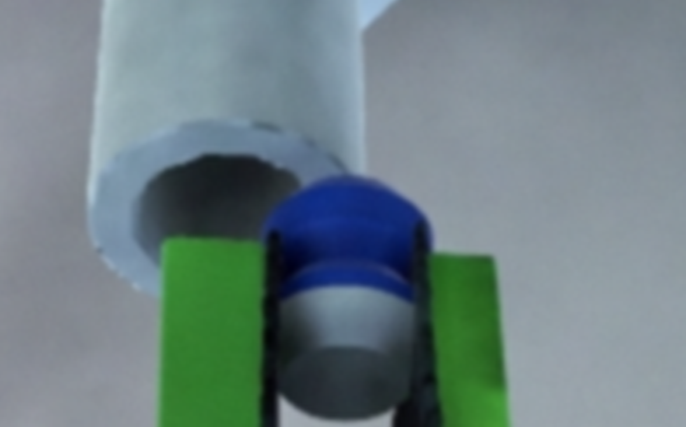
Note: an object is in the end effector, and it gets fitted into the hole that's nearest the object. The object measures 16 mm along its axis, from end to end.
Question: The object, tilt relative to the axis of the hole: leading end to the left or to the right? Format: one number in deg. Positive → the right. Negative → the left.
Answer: 2
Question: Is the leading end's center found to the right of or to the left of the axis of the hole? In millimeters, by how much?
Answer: 9 mm right
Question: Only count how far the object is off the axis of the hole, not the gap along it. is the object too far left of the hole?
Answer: no
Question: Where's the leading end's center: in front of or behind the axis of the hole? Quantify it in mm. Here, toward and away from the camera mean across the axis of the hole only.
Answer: 5 mm in front
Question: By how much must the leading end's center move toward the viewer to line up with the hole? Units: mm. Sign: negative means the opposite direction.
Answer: -5
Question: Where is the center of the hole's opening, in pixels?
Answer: (227, 221)
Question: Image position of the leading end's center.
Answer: (348, 215)
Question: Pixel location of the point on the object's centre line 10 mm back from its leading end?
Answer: (345, 318)
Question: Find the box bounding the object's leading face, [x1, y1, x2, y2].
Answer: [272, 165, 423, 262]
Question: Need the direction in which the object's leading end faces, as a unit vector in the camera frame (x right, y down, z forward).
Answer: [-0.03, -0.75, 0.66]
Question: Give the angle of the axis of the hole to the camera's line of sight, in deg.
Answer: 46
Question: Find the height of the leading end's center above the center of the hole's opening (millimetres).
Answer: 4
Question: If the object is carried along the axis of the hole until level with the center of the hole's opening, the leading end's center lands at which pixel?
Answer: (347, 173)
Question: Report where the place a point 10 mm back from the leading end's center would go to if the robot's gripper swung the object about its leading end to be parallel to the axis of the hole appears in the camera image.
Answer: (350, 312)
